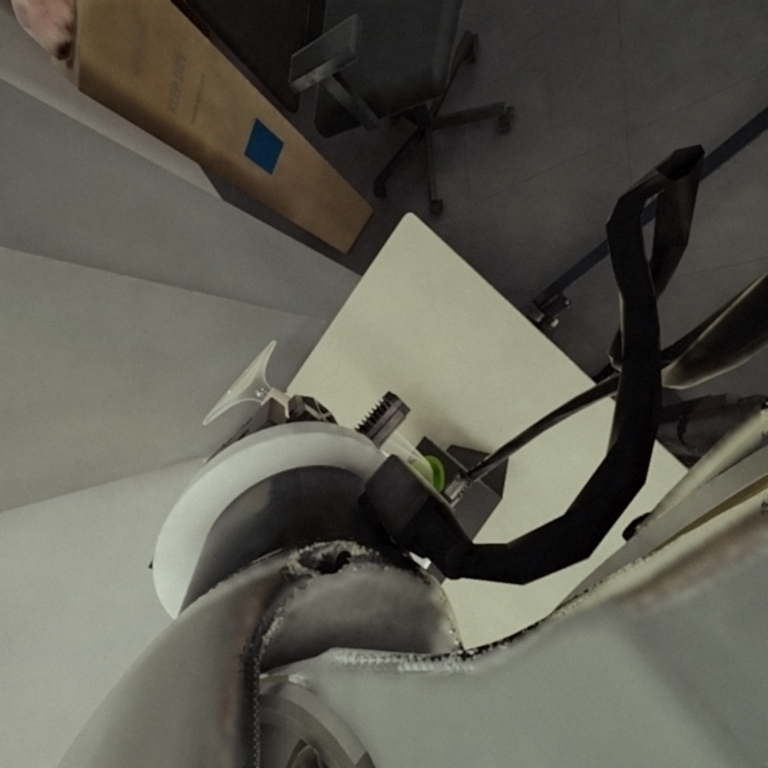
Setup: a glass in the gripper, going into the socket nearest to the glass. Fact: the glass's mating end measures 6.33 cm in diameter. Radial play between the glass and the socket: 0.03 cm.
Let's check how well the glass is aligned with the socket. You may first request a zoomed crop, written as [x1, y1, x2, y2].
[240, 310, 530, 600]
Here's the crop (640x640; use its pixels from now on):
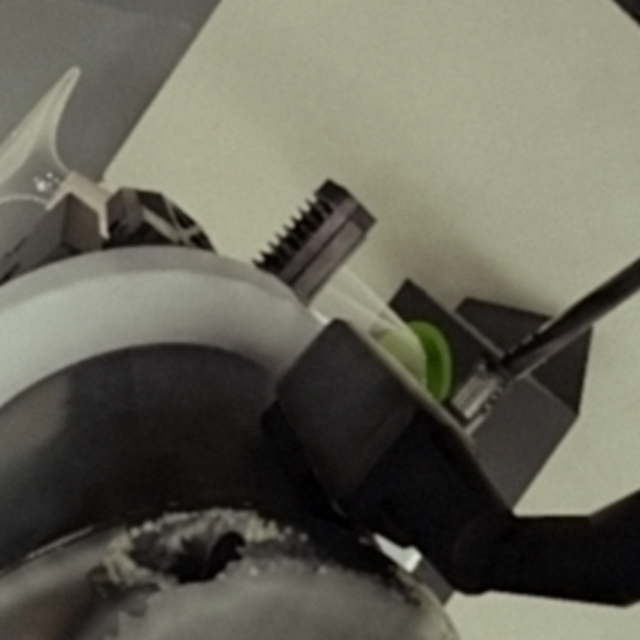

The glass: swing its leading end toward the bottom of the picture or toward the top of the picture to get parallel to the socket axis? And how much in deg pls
Down, 1 degree

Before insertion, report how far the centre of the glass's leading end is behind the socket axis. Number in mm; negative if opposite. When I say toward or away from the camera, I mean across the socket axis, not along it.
0.7

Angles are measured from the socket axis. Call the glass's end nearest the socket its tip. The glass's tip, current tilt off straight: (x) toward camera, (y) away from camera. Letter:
y

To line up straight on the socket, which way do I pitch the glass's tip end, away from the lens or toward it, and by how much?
Toward the lens, 10°

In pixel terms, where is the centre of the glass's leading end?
(375, 385)

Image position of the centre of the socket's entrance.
(390, 395)

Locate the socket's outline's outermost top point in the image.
(422, 331)

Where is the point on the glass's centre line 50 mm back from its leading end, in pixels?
(295, 336)

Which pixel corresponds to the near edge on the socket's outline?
(431, 420)

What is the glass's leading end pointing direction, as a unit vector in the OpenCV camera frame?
[0.70, 0.58, 0.41]

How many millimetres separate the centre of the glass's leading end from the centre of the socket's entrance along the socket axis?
9.1 mm

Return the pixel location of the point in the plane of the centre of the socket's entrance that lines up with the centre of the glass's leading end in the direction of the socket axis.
(389, 394)
